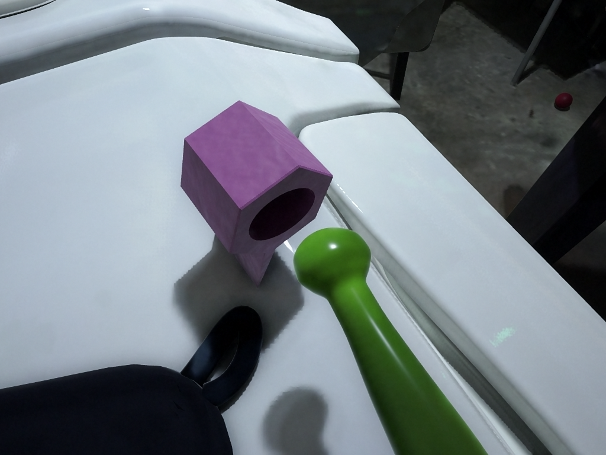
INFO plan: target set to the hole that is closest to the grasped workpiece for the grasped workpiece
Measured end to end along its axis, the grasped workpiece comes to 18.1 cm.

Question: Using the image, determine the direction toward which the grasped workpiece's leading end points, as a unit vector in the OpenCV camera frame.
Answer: [-0.38, -0.82, 0.43]

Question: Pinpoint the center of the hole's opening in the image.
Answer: (283, 214)

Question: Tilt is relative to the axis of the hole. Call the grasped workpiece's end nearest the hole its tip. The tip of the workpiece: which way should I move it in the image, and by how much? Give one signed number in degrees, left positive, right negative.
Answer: 14°

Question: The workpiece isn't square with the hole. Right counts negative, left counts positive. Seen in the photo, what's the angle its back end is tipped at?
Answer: 14°

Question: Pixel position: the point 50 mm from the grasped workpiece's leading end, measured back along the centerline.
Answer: (412, 428)

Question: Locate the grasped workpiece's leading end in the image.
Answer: (319, 232)

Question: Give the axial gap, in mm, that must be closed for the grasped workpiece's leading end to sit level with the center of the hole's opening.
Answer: 16.7 mm

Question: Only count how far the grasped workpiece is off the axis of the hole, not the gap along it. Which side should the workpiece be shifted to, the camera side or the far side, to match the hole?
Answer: The far side, 11.9 mm.

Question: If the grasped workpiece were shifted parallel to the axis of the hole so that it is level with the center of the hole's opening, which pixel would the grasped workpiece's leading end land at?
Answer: (282, 190)
